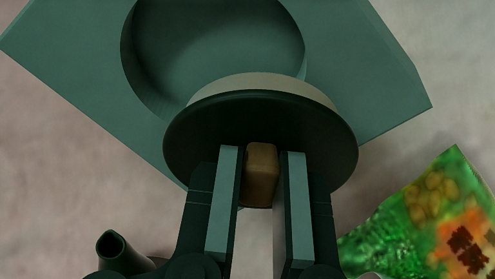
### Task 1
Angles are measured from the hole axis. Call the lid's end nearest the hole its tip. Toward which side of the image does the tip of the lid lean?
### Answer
Left
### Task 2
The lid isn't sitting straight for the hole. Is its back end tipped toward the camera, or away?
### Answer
Away
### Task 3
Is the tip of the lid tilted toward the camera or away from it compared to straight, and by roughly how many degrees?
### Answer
Toward the camera, 12°
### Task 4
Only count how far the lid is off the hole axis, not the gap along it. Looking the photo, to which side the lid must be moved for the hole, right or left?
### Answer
Left
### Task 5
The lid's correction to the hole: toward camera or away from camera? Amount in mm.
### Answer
Toward camera, 7.9 mm.
